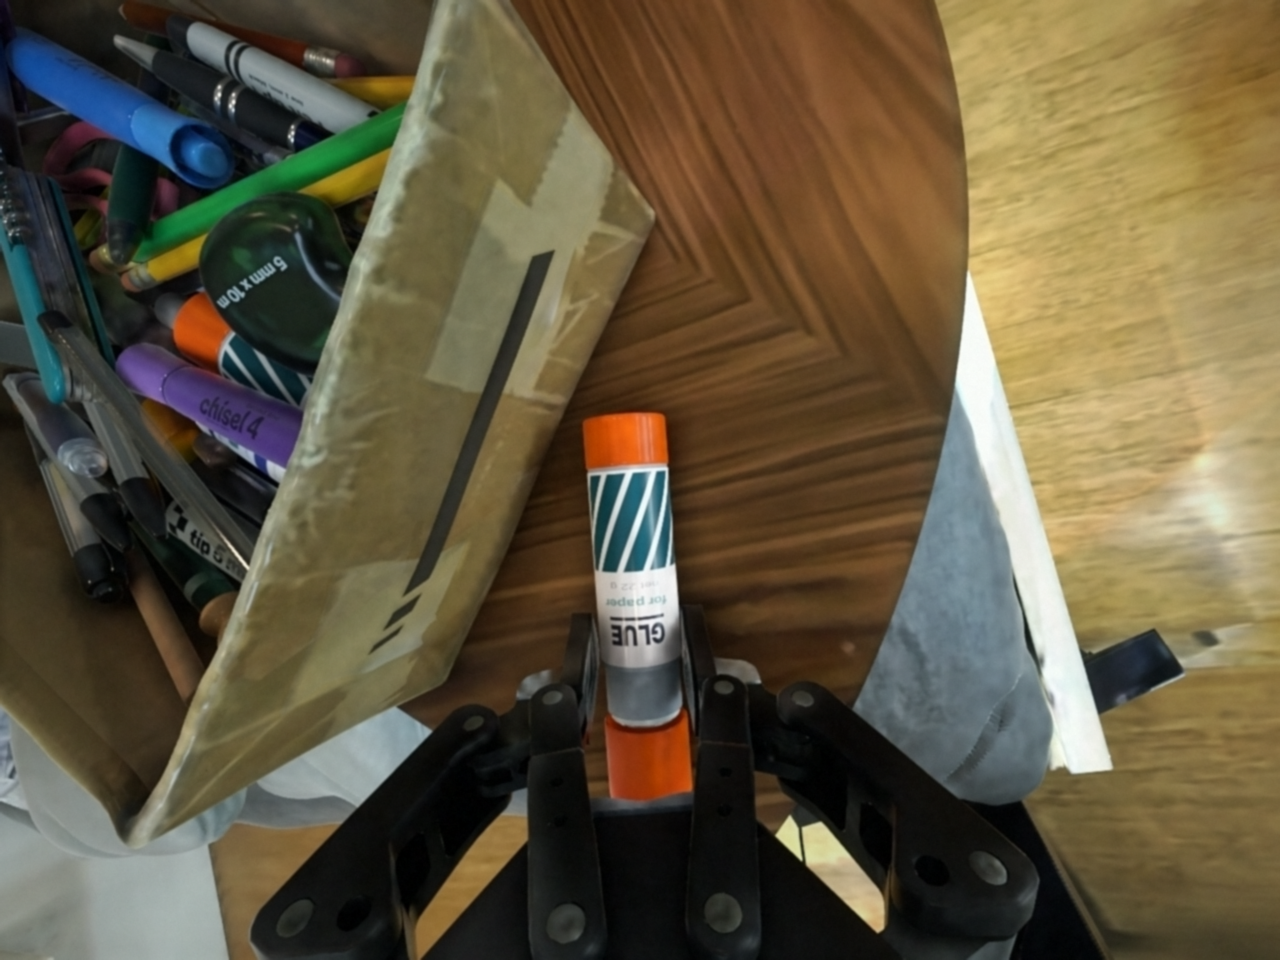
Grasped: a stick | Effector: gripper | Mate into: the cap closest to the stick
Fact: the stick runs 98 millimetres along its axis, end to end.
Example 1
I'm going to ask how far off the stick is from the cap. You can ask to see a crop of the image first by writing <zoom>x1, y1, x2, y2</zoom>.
<zoom>470, 450, 820, 800</zoom>
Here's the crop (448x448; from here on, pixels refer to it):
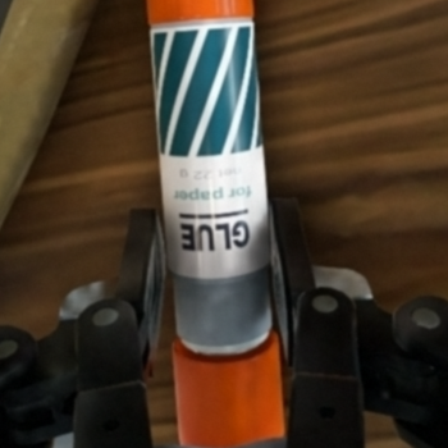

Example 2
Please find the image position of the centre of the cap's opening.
[224, 340]

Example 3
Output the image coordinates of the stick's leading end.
[225, 338]

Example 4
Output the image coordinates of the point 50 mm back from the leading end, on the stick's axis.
[210, 144]

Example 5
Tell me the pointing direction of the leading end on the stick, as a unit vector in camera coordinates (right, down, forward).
[0.08, 1.00, -0.01]

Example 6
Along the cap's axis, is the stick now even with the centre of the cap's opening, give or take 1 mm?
yes

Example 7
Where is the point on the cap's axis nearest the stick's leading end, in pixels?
[224, 338]

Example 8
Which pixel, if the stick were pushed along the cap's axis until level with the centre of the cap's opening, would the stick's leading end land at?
[225, 340]

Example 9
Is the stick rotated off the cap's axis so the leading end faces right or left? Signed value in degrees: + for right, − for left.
+0.1

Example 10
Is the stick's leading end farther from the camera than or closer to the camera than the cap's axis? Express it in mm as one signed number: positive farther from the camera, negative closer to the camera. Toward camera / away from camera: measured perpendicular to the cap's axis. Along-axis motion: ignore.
0
